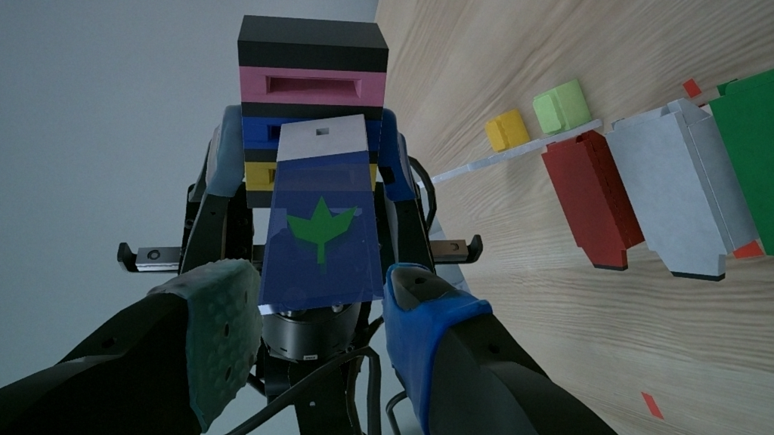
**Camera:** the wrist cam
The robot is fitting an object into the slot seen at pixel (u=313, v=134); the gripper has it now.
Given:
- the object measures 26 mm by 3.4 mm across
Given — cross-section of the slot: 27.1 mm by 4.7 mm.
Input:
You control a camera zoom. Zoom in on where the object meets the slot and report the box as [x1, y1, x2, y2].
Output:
[150, 60, 470, 380]
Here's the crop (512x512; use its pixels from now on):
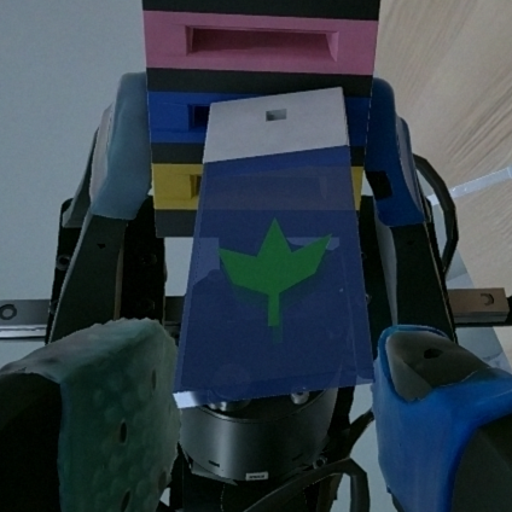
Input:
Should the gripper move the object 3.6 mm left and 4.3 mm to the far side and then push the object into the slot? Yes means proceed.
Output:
No. Swing the object's back end 3 deg right and 3 deg to the near side, pivoting on its leading end. Turn it 11 deg clockwise, as seen from its back end. Then make that move, and push it straight in.
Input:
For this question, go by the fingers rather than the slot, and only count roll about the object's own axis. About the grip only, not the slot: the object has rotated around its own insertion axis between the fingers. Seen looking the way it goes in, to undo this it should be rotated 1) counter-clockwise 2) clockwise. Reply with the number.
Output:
2
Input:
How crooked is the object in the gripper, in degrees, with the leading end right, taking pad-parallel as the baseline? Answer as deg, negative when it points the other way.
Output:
-3
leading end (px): (277, 101)
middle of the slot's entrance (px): (261, 119)
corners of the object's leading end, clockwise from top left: (210, 102), (342, 86), (344, 101), (214, 117)
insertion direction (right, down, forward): [-0.14, -0.58, 0.80]
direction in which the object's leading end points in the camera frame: [-0.09, -0.62, 0.78]
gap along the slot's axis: 1.4 mm
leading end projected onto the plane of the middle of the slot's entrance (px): (277, 98)
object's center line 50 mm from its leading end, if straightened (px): (293, 247)
